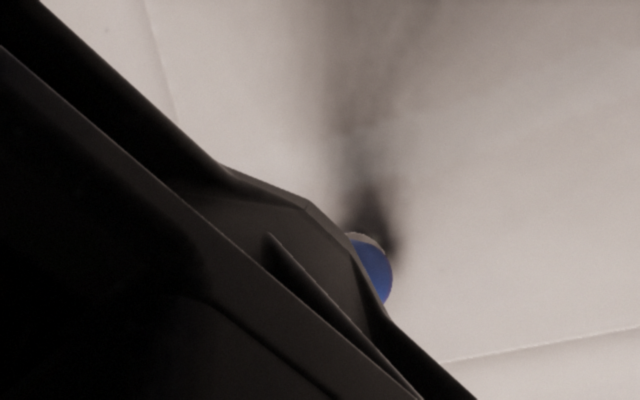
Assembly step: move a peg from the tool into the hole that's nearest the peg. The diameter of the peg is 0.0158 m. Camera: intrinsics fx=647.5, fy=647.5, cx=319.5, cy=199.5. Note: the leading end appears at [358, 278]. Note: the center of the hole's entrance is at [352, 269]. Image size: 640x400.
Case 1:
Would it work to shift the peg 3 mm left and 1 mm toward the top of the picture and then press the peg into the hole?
No. Tilt the peg's rear end 12° right and 15° toward the bottom of the picture, pivoting on its leading end. Then make that move, and slide it straight in.
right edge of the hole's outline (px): [389, 272]
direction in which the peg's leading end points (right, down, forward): [0.46, 0.16, 0.87]
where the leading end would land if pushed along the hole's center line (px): [364, 273]
